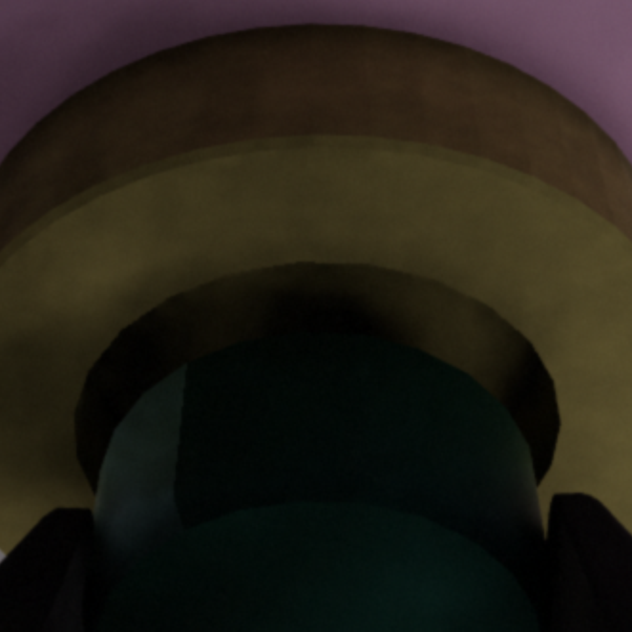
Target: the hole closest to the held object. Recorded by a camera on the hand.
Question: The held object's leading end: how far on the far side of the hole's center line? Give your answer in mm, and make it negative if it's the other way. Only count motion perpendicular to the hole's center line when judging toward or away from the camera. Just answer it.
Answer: 4
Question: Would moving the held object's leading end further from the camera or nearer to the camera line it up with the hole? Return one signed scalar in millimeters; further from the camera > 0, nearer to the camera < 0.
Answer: -4
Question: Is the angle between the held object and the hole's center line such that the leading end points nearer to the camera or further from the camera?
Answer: Further
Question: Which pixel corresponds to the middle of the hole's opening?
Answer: x=317, y=439
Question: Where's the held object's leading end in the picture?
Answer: x=317, y=499
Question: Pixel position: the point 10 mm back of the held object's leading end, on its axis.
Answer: x=318, y=602
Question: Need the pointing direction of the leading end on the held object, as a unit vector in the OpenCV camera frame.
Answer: [-0.01, -0.52, 0.85]
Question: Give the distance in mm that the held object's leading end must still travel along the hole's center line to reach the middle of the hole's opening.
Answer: 2 mm
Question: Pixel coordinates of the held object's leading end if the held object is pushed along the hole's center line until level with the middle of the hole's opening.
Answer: x=317, y=474
